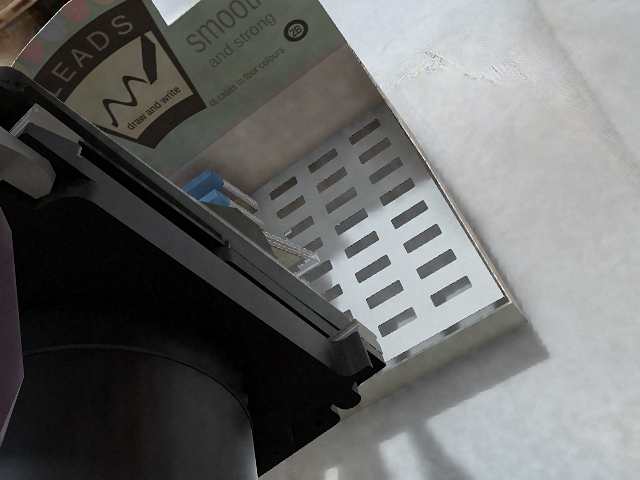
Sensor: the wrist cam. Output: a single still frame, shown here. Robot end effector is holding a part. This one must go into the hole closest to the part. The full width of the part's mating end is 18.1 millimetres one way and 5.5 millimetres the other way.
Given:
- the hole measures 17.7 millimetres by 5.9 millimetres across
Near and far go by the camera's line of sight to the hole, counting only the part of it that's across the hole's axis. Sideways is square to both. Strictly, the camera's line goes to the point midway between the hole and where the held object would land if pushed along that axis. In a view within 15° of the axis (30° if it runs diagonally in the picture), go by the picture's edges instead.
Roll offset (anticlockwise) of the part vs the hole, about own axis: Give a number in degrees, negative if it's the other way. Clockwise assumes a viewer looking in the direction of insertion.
-2
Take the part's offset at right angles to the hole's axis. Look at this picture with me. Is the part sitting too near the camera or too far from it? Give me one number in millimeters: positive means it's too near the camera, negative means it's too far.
-3.8 mm
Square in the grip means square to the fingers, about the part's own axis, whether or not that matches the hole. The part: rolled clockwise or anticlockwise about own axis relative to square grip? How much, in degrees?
Clockwise, 7 degrees
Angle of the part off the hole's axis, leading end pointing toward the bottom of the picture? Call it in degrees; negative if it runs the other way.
-6
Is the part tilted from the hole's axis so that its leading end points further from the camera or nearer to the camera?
Further
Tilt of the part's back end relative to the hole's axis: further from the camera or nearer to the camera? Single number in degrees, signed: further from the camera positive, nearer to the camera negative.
-5
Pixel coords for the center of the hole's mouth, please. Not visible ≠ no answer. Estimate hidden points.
(316, 273)
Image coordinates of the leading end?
(304, 267)
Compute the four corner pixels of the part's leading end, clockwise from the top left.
(287, 272), (317, 253), (321, 262), (291, 281)
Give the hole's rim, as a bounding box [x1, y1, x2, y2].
[299, 258, 333, 287]
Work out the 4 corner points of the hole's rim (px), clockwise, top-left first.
(299, 277), (329, 258), (333, 268), (303, 287)
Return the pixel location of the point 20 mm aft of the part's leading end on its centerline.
(281, 259)
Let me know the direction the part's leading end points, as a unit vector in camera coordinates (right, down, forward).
[0.49, 0.23, 0.84]
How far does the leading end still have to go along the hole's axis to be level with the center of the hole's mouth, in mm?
5.2 mm
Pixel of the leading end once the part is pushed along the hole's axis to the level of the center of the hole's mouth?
(310, 270)
